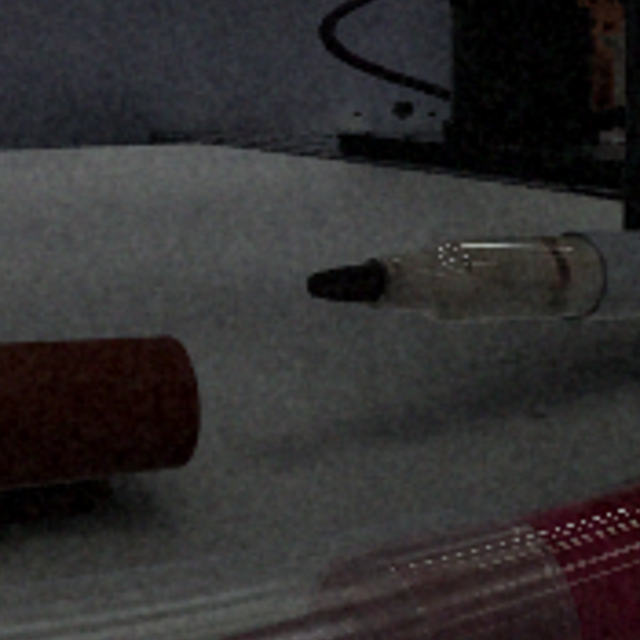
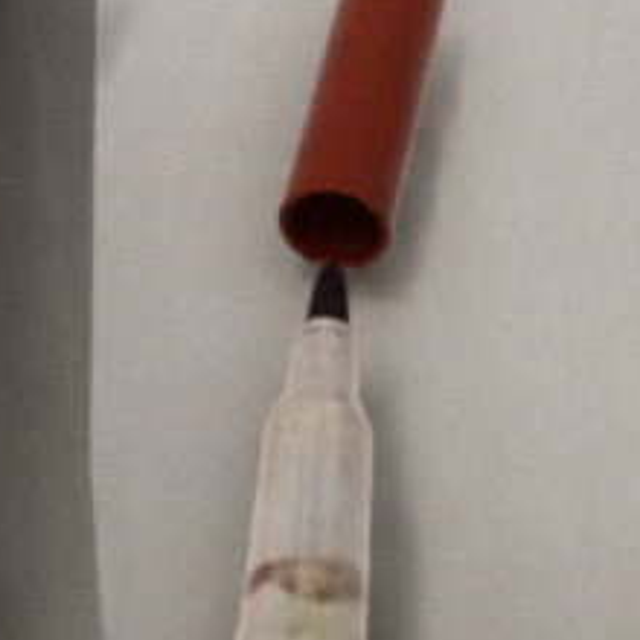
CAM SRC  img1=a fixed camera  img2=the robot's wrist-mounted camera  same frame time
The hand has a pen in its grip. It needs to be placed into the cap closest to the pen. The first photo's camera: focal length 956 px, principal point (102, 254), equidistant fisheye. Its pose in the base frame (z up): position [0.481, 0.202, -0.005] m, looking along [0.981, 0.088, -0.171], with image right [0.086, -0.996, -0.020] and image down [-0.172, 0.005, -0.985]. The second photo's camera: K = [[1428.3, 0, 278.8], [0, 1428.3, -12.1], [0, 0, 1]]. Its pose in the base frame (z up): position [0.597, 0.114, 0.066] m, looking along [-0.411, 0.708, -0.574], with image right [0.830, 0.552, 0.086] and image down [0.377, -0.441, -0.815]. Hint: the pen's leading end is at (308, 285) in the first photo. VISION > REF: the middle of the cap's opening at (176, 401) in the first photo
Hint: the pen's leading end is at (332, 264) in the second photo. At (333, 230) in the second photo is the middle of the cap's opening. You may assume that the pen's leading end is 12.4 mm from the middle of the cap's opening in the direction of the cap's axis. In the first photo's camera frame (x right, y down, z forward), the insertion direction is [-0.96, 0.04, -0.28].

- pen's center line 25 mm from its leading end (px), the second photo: (309, 539)
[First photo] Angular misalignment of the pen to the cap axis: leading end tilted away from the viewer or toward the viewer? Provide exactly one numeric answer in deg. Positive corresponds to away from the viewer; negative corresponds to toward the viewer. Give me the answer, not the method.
-8
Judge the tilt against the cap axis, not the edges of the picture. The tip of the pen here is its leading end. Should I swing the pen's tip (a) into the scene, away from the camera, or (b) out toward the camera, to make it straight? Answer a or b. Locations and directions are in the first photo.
a
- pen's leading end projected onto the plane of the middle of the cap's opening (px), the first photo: (173, 293)
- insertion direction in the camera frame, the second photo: [0.21, -0.57, 0.79]
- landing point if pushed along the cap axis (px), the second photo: (356, 165)
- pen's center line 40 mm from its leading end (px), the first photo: (591, 275)
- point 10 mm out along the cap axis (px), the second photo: (313, 309)
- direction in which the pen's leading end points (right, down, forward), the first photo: [-0.91, 0.01, -0.41]
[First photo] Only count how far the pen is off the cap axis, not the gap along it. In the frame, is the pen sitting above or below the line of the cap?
Above
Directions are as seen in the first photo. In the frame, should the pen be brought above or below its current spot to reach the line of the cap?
Below
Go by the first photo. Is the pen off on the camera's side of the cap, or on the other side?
the camera's side
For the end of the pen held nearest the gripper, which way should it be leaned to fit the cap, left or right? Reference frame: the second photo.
left
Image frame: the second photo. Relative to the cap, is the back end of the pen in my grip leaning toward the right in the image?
Yes
